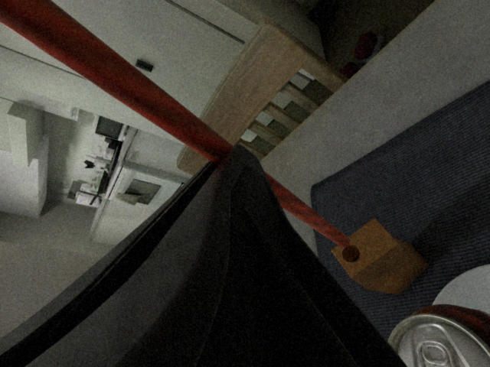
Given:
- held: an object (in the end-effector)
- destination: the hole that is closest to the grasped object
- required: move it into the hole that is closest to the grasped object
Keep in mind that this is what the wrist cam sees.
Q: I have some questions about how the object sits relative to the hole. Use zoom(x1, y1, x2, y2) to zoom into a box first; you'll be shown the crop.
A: zoom(310, 200, 410, 300)
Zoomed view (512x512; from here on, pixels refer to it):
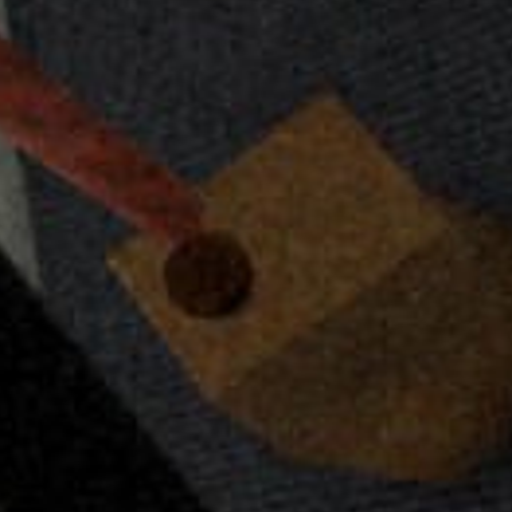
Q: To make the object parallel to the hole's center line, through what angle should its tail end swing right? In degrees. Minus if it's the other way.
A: -1
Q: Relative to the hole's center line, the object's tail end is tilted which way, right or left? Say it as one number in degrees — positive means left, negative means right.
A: -1
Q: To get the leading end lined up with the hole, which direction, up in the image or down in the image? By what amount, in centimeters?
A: 0.21 cm up
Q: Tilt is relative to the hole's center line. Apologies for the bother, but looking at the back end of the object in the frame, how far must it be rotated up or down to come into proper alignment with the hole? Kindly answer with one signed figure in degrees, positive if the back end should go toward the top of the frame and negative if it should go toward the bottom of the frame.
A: +6°
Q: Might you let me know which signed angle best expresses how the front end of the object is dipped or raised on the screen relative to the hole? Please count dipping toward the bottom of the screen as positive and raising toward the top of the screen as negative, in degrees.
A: -6°
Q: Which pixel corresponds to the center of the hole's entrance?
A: [207, 275]
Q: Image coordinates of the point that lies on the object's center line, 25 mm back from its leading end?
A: [121, 175]
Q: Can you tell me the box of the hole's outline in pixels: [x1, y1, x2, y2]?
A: [163, 232, 253, 319]
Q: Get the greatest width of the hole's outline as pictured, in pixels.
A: 90
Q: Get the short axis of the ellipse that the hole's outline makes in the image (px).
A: 87
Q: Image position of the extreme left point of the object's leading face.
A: [144, 218]
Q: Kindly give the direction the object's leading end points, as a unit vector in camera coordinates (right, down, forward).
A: [0.53, 0.35, 0.78]
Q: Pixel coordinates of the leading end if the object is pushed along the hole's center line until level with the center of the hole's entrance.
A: [244, 282]
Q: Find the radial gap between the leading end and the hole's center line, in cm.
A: 0.59
